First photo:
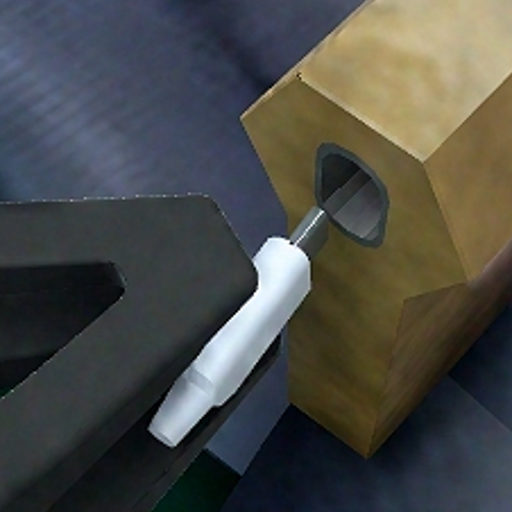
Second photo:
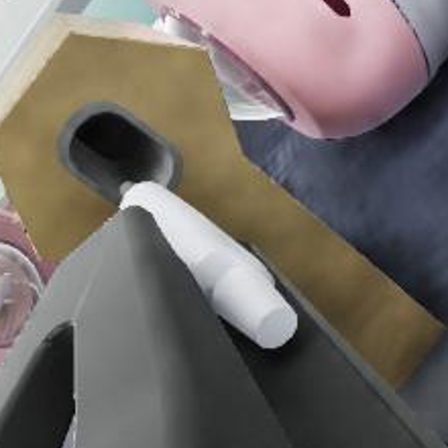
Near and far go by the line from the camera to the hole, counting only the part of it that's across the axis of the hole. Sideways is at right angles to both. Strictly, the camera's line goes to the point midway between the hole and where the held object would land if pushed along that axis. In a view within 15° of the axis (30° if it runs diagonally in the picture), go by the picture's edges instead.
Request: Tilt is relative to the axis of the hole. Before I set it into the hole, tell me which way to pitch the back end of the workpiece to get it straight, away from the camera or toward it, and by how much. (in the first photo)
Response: Toward the camera by 2°
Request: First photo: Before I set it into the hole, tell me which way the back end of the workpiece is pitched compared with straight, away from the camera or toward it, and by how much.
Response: Away from the camera by 2°
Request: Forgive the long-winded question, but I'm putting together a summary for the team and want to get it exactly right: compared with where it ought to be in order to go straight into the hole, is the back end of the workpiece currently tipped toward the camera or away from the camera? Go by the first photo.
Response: Away
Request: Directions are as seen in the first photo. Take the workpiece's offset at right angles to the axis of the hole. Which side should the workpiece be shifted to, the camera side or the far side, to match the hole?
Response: The camera side, 5.7 mm.
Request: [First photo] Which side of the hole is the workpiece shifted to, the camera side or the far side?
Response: The far side, 5.7 mm.
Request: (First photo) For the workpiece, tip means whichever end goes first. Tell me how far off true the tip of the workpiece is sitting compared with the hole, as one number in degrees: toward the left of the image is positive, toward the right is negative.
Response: 8°
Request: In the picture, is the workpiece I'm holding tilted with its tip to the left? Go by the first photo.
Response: Yes
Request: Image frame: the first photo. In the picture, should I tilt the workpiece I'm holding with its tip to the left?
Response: No
